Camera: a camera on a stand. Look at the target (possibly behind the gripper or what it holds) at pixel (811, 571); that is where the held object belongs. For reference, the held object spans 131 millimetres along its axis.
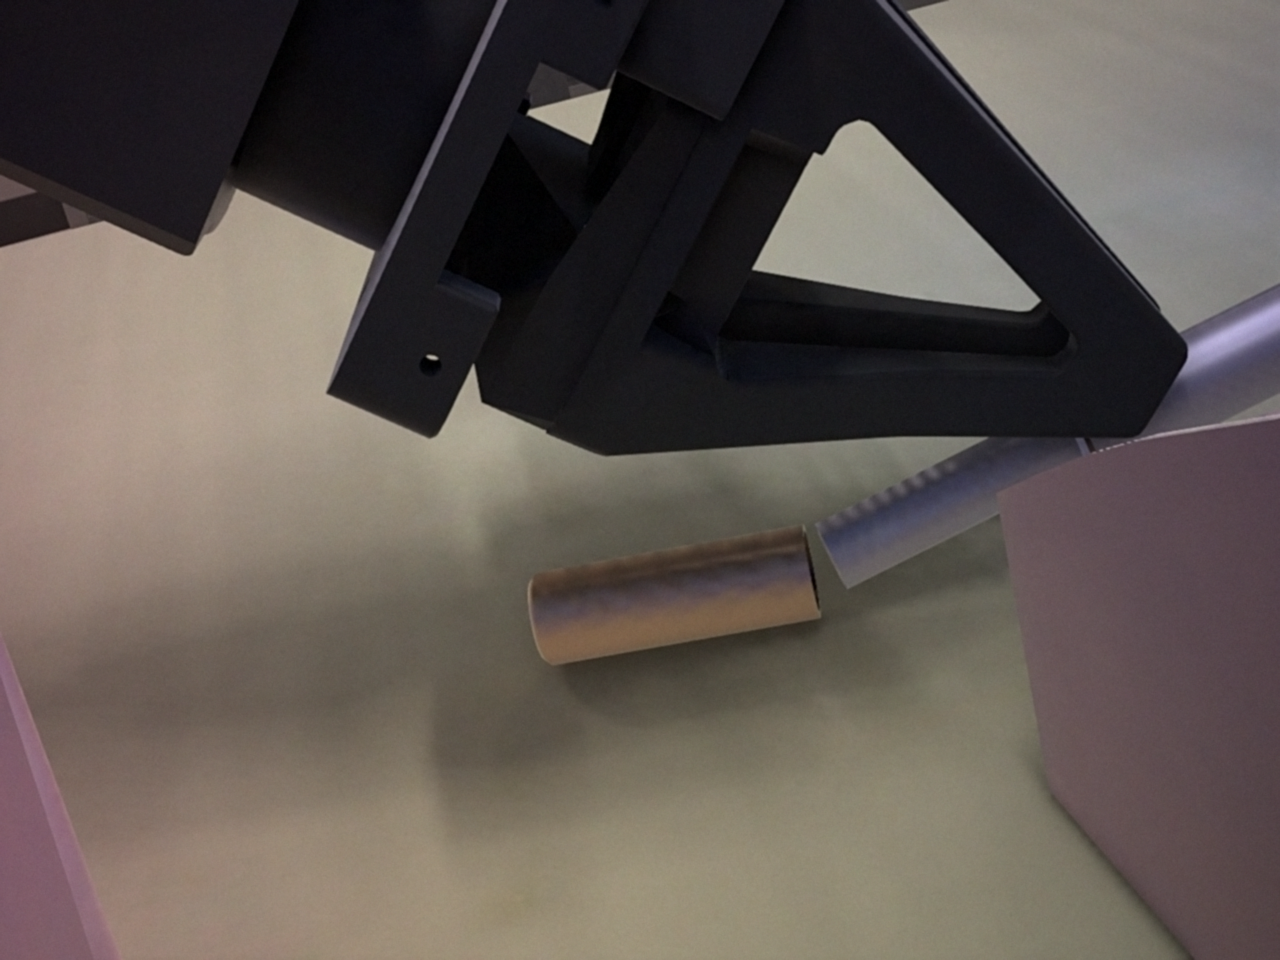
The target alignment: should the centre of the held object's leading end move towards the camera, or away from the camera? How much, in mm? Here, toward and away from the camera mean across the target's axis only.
Can't tell exactly from this view: probably between 6 mm towards and 5 mm away. I'd look again from closer, or from another side.
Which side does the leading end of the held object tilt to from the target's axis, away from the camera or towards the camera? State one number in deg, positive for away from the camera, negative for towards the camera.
-5
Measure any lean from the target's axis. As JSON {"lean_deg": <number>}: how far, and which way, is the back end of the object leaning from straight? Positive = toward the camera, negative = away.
{"lean_deg": -5}
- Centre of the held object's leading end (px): [830, 556]
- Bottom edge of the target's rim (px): [819, 611]
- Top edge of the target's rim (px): [804, 530]
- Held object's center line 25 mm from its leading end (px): [994, 476]
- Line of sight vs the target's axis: 87 degrees
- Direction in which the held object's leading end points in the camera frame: [-0.90, 0.44, 0.02]
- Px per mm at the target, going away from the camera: 0.4
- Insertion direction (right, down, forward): [-0.97, 0.18, 0.13]
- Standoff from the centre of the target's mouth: 3 mm
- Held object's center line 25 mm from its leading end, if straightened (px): [1011, 524]
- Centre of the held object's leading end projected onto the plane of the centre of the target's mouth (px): [809, 560]
